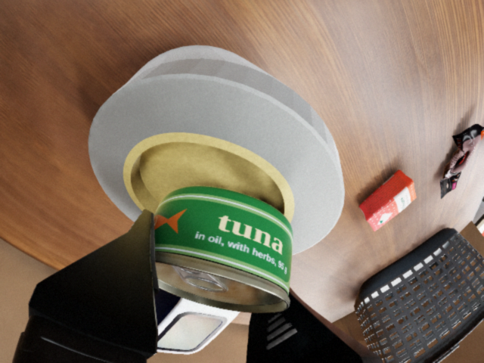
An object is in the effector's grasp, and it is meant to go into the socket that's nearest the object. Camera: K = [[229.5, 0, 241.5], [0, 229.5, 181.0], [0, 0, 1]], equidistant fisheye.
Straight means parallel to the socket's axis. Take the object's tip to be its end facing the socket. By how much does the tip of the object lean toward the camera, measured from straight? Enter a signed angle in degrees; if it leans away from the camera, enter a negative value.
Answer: 1.6°

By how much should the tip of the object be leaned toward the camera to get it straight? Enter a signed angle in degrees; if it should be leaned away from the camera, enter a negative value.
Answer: -1.6°

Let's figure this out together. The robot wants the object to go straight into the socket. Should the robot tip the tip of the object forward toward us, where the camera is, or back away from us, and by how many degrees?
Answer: Back away from us, 1.6 degrees.

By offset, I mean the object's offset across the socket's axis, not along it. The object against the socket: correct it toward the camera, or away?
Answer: toward the camera

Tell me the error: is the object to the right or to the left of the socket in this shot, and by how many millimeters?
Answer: To the right, 13.4 millimeters

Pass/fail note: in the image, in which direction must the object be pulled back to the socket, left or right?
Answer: Left
